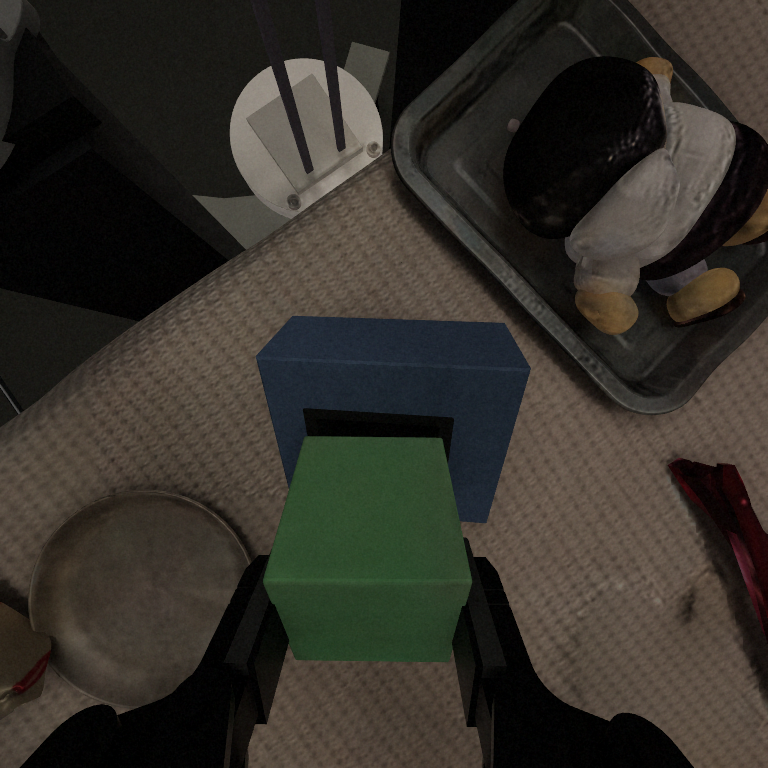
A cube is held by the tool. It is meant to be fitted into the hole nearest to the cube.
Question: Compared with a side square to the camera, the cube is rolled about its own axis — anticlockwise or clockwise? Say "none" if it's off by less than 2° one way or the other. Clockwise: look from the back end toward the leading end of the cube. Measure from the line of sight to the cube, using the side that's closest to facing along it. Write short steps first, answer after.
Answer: Across its leading end, its midline runs from (313, 481) to (437, 482)
Square to the camera, that would run from (312, 479) to (437, 484)
So it's rolled about 3° anticlockwise
So: Anticlockwise
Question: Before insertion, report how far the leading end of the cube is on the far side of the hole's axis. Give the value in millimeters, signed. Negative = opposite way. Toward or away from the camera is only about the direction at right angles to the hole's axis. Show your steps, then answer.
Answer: Leading end at (375, 482), hole at (378, 466)
Gap along the axis ≈ 15.1 mm
Pushed straight in, it lands at (379, 454)
Its miss has a component of 11.3 px nearer to the camera
Scale that way ≈ 1.57 px/mm
Offset = 11.3 / 1.57 = 7.2 mm
So: -7.2
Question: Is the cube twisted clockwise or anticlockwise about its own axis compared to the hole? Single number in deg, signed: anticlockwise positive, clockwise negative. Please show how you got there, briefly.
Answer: Across its leading end, its midline runs from (313, 481) to (437, 482)
Matched to the hole, that would run from (313, 481) to (437, 482)
So it's rolled about 0°
So: 0
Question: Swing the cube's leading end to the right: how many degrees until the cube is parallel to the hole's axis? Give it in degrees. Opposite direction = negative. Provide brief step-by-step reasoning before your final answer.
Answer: Leading end at (375, 482)
30 mm back along its center line: (371, 556)
If it were straight, that would be at (364, 556)
The difference has a component of 7.1 px to the right
At about 3.09 px/mm, that's 7.1 / 3.09 = 2.3 mm
Its back end leans asin(2.3 / 30) = 4° that way, so its leading end points to the left
So: 4
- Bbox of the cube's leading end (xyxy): [304, 435, 443, 520]
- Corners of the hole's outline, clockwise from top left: (316, 418), (440, 426), (430, 506), (328, 498)
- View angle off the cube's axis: 50°
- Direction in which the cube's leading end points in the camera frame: [0.02, -0.55, 0.84]
